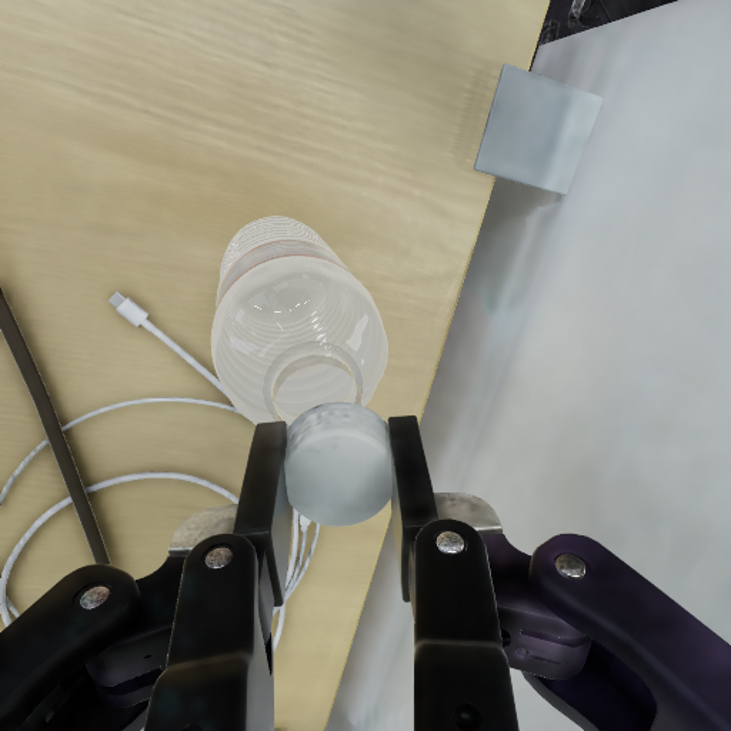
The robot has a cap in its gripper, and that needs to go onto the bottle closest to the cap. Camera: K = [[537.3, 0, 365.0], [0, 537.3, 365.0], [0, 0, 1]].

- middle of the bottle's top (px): (315, 394)
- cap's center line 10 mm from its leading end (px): (339, 476)
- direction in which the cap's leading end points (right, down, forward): [-0.05, -0.38, 0.92]
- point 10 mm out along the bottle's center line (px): (319, 409)
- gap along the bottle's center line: 31.7 mm
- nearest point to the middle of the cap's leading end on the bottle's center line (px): (331, 448)
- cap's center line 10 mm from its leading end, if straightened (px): (346, 475)
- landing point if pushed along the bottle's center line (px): (321, 399)
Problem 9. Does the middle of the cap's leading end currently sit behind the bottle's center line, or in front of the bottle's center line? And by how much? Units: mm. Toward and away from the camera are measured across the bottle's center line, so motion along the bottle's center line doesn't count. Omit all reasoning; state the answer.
behind, 2.2 mm
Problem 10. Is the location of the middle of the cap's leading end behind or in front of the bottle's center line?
behind
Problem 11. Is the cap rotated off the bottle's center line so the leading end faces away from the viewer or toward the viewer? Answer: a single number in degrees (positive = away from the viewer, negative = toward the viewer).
2.3
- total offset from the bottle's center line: 2.6 mm
